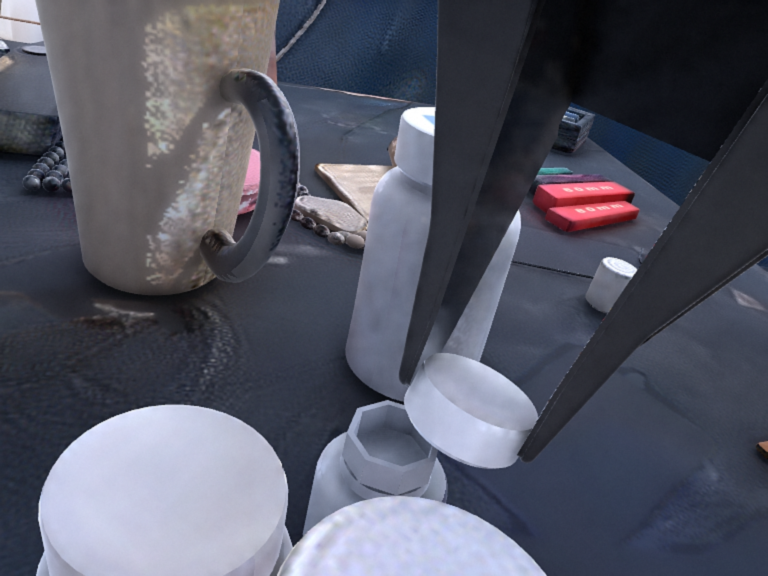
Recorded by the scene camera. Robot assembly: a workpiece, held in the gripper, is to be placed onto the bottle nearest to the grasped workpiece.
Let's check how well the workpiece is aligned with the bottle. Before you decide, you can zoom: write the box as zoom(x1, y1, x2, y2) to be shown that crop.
zoom(220, 226, 570, 576)
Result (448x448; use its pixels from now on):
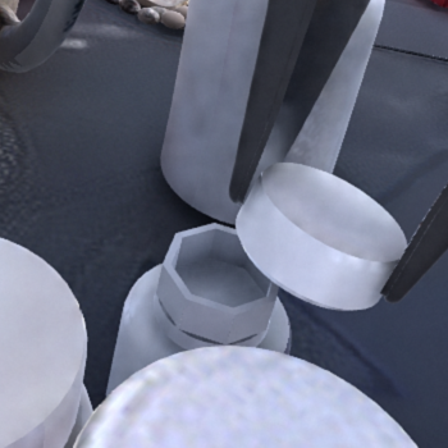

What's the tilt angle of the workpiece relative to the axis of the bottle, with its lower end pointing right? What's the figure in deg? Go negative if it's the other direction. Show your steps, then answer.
Lower end at (305, 259)
10 mm back along its center line: (331, 212)
If it were straight, that would be at (320, 215)
The difference has a component of 10.3 px right
At about 6.24 px/mm, that's 10.3 / 6.24 = 1.7 mm
Its rear end leans asin(1.7 / 10) = 10° that way, so its lower end points left
Final answer: -10

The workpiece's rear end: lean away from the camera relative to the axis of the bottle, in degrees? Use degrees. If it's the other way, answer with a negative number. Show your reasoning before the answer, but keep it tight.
Lower end at (305, 259)
10 mm back along its center line: (331, 212)
If it were straight, that would be at (320, 215)
The difference has a component of 8.0 px away from the camera
At about 3.78 px/mm, that's 8.0 / 3.78 = 2.1 mm
Its rear end leans asin(2.1 / 10) = 12° that way, so its lower end points towards the camera
Final answer: 12

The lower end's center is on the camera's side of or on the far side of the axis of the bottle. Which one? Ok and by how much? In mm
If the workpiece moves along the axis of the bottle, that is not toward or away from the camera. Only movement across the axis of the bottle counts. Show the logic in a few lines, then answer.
Lower end at (305, 259), bottle at (223, 265)
Gap along the axis ≈ 8.2 mm
Pushed straight on, it lands at (293, 293)
Its miss has a component of 4.1 px towards the camera
Scale that way ≈ 4.03 px/mm
Offset = 4.1 / 4.03 = 1.0 mm
Final answer: Camera's side, 1.0 mm

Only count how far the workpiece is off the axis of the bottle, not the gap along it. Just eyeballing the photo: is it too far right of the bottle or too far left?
It's too far right.
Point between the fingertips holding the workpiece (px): (316, 253)
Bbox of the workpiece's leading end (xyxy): [232, 210, 377, 317]
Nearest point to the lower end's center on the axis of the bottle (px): (233, 231)
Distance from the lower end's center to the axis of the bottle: 13.0 mm
